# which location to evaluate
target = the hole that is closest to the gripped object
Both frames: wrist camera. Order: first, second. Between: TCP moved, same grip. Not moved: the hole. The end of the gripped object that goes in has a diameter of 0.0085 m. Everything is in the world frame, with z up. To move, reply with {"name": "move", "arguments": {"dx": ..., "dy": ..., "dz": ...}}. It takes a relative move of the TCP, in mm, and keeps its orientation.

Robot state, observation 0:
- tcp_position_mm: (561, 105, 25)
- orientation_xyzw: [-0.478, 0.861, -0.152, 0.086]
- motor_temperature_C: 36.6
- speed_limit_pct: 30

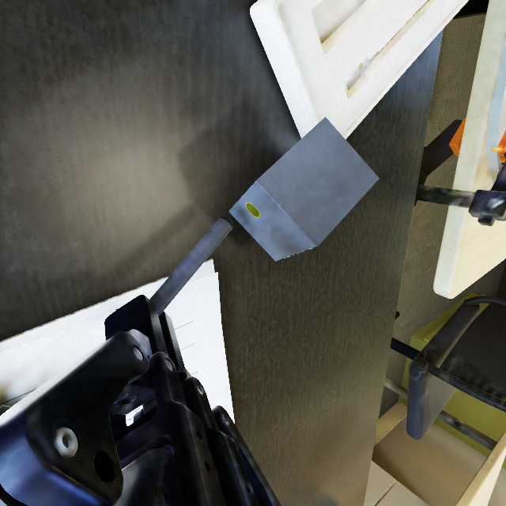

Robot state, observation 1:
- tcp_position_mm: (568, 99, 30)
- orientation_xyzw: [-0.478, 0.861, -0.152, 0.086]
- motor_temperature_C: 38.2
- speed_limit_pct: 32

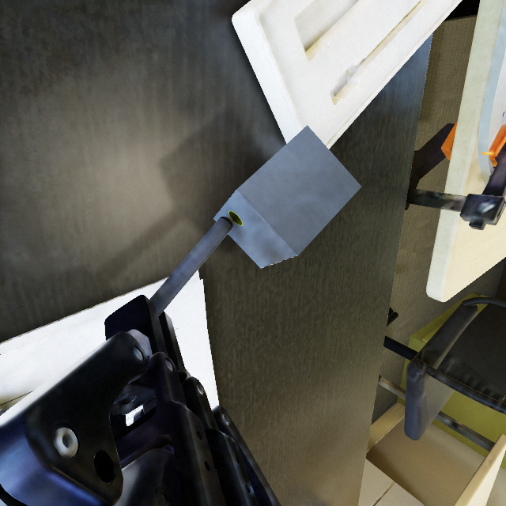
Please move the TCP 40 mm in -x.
{"name": "move", "arguments": {"dx": -40, "dy": 0, "dz": 0}}
